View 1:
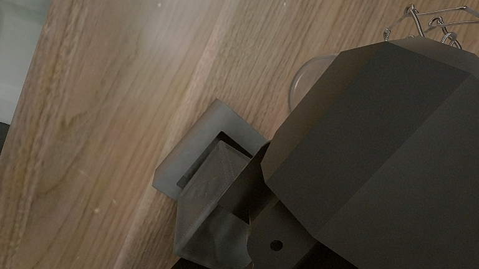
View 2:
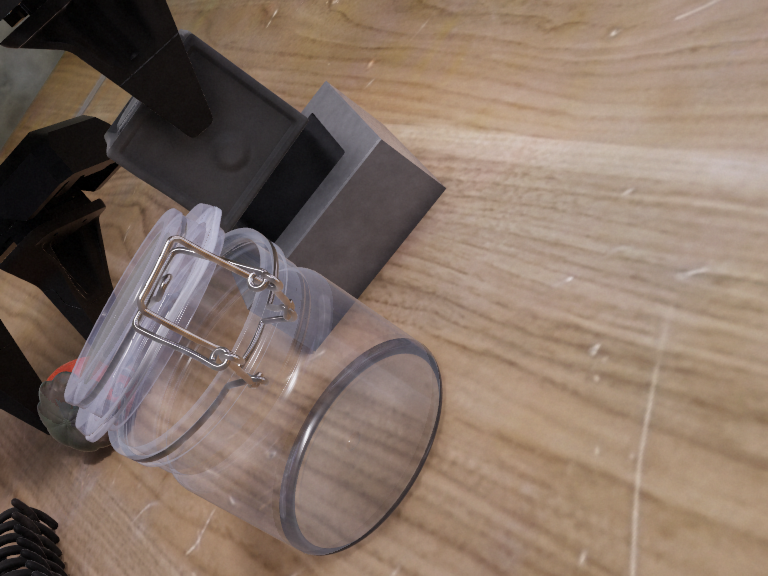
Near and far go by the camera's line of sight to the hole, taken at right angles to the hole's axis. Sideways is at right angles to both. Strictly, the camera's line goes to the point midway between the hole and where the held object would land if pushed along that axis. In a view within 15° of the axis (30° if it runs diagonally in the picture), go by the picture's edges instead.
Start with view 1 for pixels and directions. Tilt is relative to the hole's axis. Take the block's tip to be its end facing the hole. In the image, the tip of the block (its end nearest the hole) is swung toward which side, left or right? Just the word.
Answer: right

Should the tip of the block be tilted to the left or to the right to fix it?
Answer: The tip should be tilted to the left.

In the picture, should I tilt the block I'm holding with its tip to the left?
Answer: Yes

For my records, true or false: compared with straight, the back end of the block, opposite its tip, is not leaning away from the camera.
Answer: False

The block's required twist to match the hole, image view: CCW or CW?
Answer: CW

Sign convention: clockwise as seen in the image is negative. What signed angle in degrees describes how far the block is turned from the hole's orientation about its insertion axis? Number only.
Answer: 6

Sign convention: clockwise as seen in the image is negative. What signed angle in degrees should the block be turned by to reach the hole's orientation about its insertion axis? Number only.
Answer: -6
